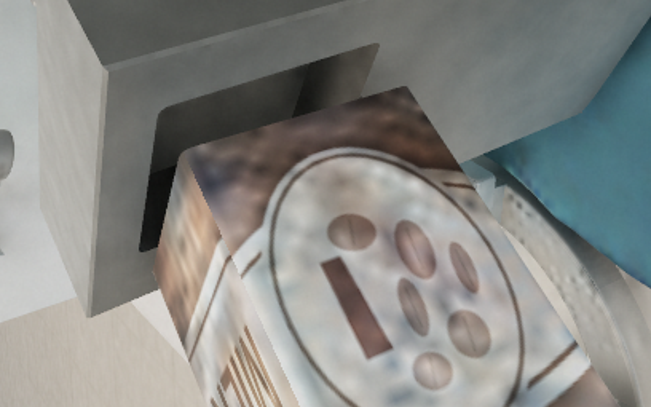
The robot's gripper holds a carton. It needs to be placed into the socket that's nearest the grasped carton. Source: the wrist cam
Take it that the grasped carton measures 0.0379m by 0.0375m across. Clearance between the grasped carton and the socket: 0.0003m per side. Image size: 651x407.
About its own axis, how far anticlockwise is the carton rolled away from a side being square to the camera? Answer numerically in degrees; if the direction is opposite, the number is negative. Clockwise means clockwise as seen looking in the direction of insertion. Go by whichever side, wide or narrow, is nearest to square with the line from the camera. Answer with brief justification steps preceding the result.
Across its leading end, its midline runs from [164, 219] to [374, 151]
Square to the camera, that would run from [169, 240] to [379, 127]
So it's rolled about 25° clockwise
So: -25
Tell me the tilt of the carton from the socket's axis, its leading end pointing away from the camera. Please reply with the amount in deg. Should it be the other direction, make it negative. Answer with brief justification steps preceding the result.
If it were straight, the carton would be seen about 65° from end-on
It's seen about 67° from end-on
Its rear end leans 67 - 65 = 2° further from the camera, so its leading end points nearer to the camera
So: -2
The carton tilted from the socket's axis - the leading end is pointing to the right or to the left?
Right
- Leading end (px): [275, 183]
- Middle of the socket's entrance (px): [256, 150]
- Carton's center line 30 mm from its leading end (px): [368, 362]
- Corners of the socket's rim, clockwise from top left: [158, 109], [382, 40], [326, 180], [138, 254]
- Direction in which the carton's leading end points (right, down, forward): [-0.43, -0.73, 0.52]
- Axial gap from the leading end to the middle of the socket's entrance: 6.5 mm
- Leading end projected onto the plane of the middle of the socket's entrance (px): [256, 152]
